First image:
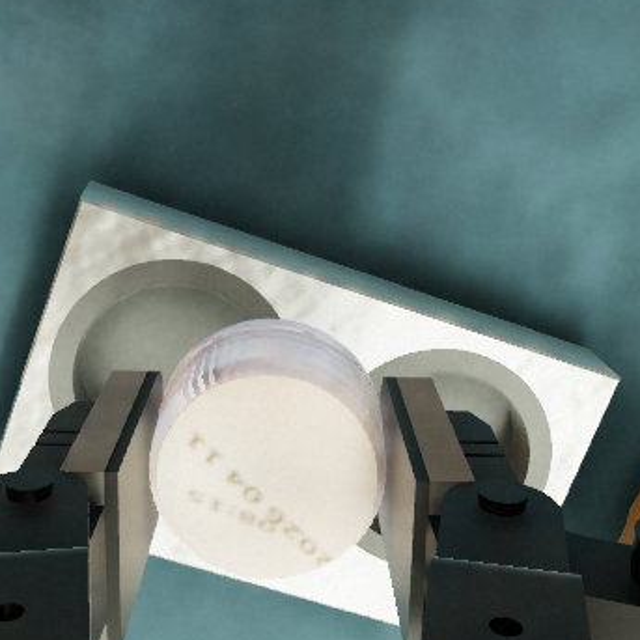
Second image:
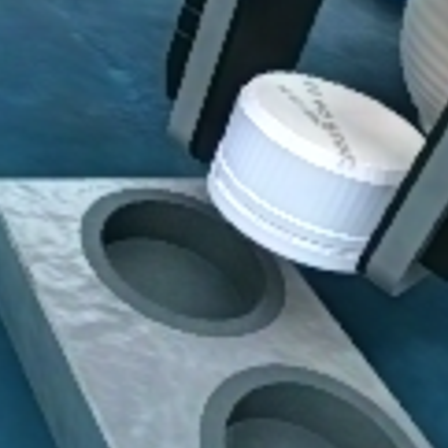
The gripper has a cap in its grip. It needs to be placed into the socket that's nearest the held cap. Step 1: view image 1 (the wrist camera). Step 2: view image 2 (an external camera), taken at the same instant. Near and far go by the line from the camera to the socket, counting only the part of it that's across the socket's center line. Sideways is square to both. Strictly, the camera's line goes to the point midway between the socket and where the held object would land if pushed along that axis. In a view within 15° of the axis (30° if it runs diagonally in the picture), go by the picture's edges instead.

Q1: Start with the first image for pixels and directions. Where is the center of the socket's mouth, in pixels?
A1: [173, 379]

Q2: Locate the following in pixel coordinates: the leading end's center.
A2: [270, 424]

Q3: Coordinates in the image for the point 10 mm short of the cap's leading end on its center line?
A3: [269, 452]

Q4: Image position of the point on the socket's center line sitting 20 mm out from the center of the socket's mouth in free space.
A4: [170, 427]

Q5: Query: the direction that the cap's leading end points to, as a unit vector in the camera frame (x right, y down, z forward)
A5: [0.02, -0.22, 0.98]

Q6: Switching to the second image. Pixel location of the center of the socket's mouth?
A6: [186, 256]

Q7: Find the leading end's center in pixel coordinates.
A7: [300, 211]

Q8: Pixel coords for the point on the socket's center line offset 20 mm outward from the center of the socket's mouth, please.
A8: [226, 172]

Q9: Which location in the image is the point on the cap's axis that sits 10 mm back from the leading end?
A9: [325, 159]

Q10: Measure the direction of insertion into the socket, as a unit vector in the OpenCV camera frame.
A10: [-0.34, 0.68, 0.65]

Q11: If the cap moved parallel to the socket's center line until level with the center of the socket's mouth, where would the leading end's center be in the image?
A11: [246, 304]

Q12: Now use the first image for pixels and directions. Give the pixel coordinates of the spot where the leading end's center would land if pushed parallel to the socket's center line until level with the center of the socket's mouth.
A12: [261, 370]

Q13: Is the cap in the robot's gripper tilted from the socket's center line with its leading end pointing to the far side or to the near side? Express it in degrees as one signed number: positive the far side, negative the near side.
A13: +1

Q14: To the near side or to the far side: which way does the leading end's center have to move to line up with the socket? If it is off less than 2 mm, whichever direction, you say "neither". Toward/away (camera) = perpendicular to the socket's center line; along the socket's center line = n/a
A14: neither

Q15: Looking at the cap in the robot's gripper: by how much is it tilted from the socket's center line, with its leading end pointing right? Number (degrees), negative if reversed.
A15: +5

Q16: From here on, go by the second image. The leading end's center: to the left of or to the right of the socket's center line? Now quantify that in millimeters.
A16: 14.3 mm right

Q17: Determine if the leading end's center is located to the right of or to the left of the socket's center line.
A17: right
